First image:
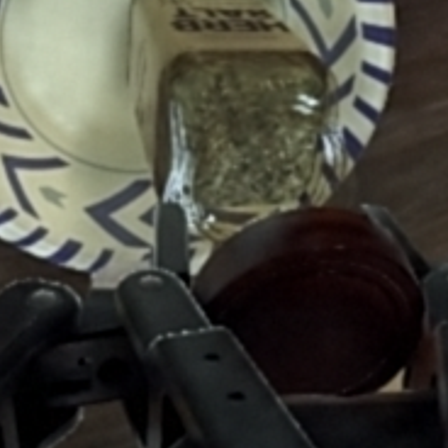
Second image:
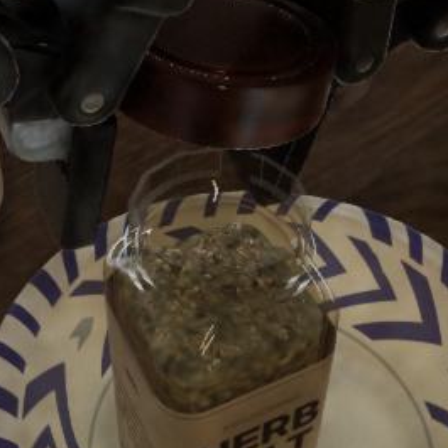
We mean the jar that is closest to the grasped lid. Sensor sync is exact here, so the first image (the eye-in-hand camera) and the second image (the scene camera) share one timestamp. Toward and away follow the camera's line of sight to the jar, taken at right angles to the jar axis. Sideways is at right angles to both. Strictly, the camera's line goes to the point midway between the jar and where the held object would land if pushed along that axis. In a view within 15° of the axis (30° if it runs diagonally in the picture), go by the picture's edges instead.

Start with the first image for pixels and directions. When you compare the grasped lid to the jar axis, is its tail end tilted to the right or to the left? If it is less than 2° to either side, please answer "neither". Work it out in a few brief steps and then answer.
Leading end at (301, 298)
10 mm back along its center line: (310, 334)
If it were straight, that would be at (318, 332)
The difference has a component of 7.6 px to the left
At about 5.57 px/mm, that's 7.6 / 5.57 = 1.4 mm
Its tail end leans asin(1.4 / 10) = 8° that way, so its leading end points to the right
=> Left
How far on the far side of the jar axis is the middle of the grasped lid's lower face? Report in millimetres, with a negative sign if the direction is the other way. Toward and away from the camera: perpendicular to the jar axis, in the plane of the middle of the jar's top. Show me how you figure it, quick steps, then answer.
The first image: leading end at (301, 298), jar at (278, 199)
The second image: leading end at (213, 85), jar at (220, 205)
Let g be the gap along the axis, d the offset away from the first image's camera, and s the offset to the right in the first image
s ≈ -5.2 mm
In the first image it looks 18.9 mm out along the axis: 0.6 g + 0.8 d + 0.02 s = 18.9
In the second image it looks -2.2 mm across the axis (right is positive): -0.86 d - 0.51 s = -2.2
Solving: g = 24.2 mm, d = 5.6 mm
=> 5.6
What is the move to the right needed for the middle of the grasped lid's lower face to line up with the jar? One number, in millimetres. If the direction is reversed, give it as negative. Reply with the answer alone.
5.2
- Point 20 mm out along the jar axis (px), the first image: (308, 253)
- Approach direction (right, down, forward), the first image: [-0.16, -0.41, 0.90]
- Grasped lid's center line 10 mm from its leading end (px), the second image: (221, 38)
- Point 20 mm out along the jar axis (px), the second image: (223, 127)
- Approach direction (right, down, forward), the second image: [0.00, 0.78, 0.63]
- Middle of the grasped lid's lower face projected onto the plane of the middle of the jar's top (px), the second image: (210, 180)
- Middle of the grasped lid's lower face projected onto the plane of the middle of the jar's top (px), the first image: (266, 229)
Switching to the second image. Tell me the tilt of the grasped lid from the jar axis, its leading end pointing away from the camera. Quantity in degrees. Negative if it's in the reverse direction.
-5
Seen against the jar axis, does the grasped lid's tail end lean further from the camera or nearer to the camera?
Further
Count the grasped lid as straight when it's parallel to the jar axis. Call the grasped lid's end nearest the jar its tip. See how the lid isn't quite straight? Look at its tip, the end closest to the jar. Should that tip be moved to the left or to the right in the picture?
Right
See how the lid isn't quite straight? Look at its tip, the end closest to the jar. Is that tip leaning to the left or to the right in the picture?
Left
